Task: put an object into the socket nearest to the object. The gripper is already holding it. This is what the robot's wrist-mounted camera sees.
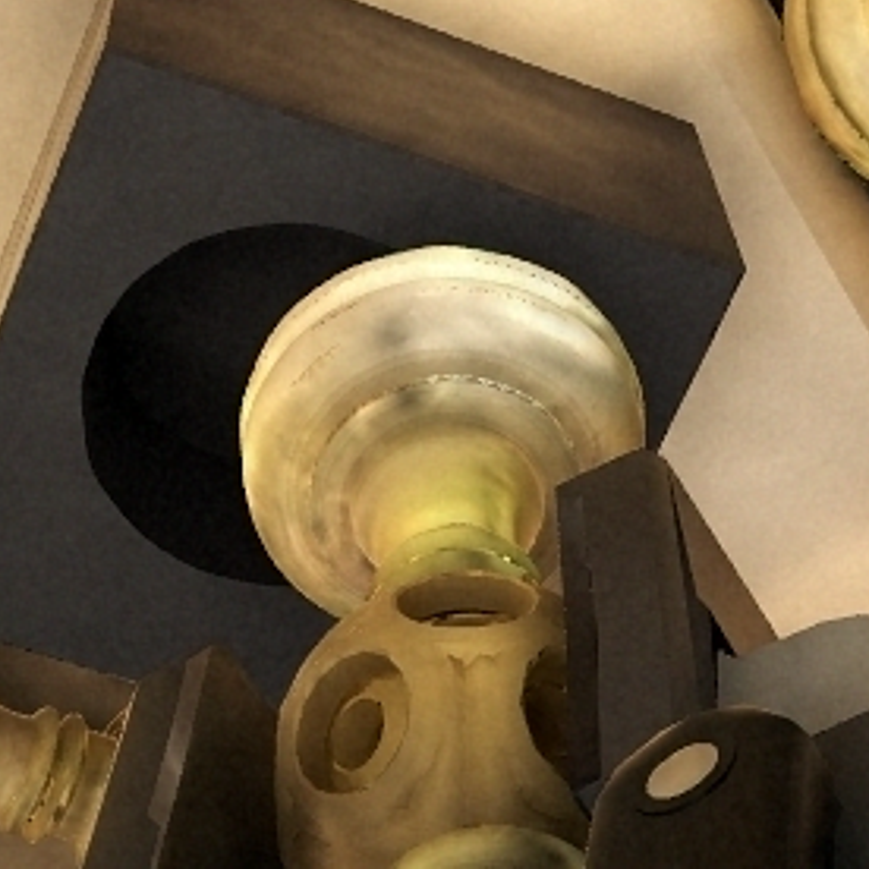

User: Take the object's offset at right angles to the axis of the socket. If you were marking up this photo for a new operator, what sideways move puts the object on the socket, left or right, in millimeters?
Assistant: Left, 12.3 mm

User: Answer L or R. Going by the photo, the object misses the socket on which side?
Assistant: R

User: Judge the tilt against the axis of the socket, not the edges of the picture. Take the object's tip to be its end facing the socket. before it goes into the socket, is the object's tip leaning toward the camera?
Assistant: yes

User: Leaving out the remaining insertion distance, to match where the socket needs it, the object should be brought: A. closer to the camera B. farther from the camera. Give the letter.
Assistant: B

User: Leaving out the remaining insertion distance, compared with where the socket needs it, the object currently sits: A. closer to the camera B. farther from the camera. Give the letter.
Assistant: A
